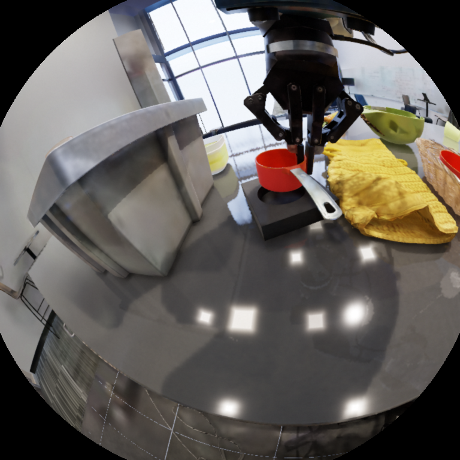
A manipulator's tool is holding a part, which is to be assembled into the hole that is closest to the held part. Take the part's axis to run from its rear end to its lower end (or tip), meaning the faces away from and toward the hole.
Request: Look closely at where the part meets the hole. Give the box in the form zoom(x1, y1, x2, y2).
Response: zoom(240, 120, 340, 220)
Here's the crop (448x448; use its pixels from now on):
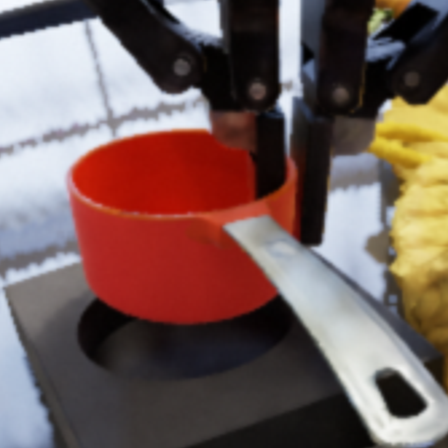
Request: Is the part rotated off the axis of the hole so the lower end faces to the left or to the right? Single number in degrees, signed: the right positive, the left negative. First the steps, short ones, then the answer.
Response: Lower end at (187, 270)
30 mm back along its center line: (180, 175)
If it were straight, that would be at (169, 175)
The difference has a component of 11.1 px to the right
At about 3.67 px/mm, that's 11.1 / 3.67 = 3.0 mm
Its rear end leans asin(3.0 / 30) = 6° that way, so its lower end points to the left
Answer: -6
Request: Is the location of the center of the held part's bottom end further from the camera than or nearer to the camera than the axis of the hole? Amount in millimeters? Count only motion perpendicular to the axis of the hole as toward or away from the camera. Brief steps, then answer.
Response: Lower end at (187, 270), hole at (184, 314)
Gap along the axis ≈ 10.0 mm
Pushed straight in, it lands at (192, 300)
Its miss has a component of 12.2 px further from the camera
Scale that way ≈ 1.73 px/mm
Offset = 12.2 / 1.73 = 7.1 mm
Answer: further, 7.1 mm
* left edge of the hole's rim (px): (74, 330)
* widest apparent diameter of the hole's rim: 220 px
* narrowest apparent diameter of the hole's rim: 116 px
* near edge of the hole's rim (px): (193, 379)
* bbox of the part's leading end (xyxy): [88, 225, 287, 327]
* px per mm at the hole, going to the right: 3.4
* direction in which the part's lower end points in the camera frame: [0.21, 0.70, 0.69]
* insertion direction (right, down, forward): [0.30, 0.72, 0.63]
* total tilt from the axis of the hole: 6 degrees
